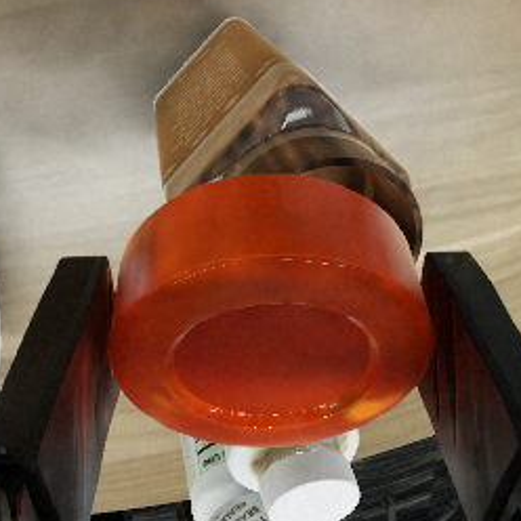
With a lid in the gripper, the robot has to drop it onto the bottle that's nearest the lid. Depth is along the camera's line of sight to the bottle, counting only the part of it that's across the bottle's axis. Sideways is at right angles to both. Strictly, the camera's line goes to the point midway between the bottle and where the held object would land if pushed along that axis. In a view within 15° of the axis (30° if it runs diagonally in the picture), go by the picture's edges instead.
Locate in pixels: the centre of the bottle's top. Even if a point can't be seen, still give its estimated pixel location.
(329, 254)
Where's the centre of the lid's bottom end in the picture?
(267, 292)
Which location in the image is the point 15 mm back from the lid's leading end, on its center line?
(274, 373)
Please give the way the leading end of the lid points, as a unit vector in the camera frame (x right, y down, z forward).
[-0.06, -0.52, 0.85]
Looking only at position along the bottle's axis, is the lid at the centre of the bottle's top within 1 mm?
no
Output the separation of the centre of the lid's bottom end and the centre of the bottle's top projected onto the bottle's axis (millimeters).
14 mm
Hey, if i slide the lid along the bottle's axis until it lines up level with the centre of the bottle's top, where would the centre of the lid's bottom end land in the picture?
(249, 245)
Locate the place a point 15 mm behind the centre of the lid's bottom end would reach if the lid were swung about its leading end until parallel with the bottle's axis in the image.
(292, 357)
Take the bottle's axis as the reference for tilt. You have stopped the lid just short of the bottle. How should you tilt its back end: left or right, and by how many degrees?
Right, 12.8°
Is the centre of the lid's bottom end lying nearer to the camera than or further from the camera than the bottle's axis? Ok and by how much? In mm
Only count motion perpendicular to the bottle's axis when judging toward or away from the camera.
nearer, 9 mm
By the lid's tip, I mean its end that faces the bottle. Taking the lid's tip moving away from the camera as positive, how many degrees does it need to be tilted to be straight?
7.1°
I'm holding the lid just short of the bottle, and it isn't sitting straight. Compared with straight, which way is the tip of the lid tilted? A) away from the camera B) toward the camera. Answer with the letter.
B
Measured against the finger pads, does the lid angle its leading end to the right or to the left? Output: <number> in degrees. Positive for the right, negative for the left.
-0.3
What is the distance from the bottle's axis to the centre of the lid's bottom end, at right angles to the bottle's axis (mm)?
15 mm
